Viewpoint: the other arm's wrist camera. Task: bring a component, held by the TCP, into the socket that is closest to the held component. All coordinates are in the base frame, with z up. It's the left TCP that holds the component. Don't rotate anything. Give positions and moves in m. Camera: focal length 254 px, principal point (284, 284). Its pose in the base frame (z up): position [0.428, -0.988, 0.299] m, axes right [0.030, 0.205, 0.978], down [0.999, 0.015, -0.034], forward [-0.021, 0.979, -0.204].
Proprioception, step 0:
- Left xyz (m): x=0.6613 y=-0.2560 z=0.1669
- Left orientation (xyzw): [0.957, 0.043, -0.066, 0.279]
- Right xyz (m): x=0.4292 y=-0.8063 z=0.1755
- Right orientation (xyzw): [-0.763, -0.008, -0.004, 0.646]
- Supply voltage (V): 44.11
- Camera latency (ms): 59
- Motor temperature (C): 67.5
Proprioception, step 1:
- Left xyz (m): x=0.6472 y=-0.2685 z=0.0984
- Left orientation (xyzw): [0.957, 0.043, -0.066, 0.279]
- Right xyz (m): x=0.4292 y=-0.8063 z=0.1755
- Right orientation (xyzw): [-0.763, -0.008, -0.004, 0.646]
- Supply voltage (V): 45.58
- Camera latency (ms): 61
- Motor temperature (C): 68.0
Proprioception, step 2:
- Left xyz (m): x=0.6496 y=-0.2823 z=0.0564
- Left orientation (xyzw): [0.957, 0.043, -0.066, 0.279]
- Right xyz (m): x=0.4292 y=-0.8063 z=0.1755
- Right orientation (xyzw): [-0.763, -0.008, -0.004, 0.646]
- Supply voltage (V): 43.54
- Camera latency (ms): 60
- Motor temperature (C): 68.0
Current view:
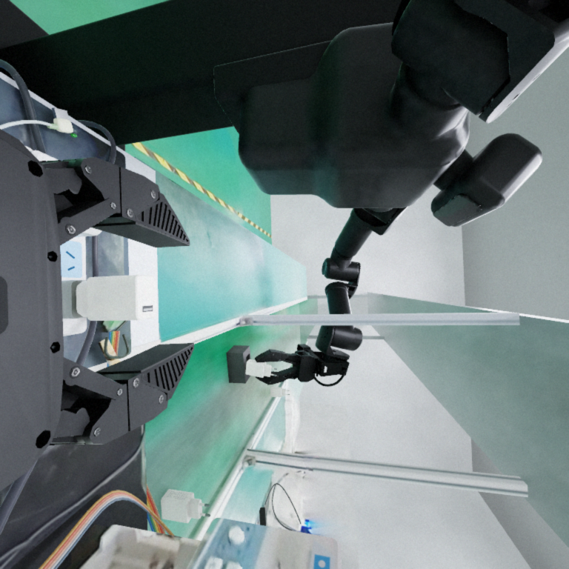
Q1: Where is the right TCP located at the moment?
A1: x=0.4292 y=-0.8063 z=0.1755

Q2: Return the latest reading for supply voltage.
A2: 43.54 V
